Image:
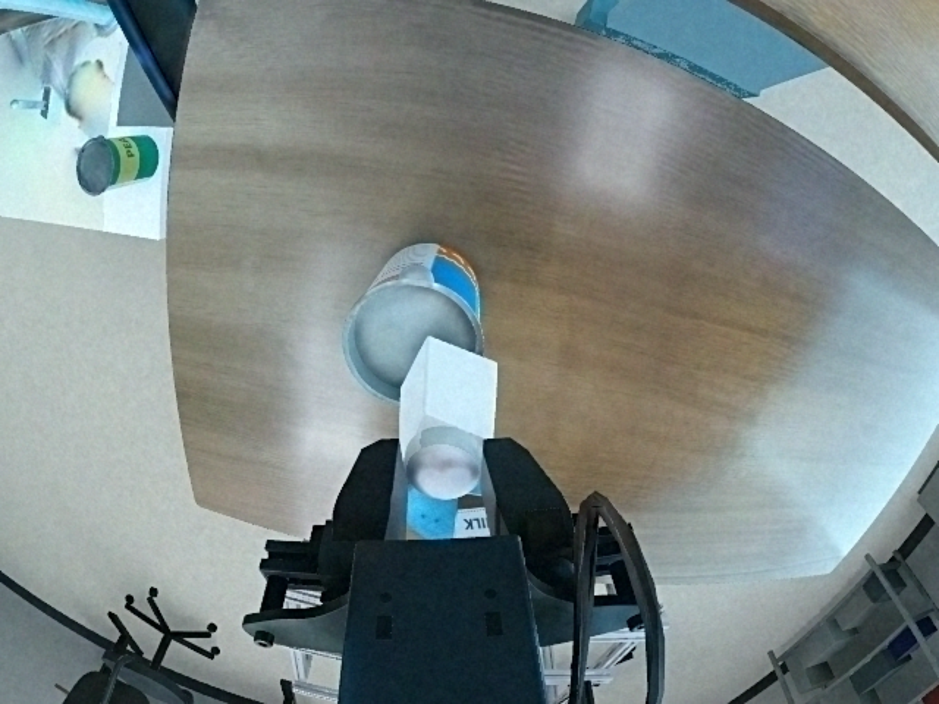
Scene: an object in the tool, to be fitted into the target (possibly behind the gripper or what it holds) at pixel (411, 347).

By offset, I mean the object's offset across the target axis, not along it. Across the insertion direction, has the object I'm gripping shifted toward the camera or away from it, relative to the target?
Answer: It has shifted away from the camera.
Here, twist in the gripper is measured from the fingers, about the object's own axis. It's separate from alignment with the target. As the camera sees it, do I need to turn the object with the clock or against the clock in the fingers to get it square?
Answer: against
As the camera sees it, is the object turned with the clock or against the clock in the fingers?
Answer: with
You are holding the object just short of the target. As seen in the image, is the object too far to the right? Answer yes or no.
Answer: Yes
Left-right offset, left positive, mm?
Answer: -19.6 mm
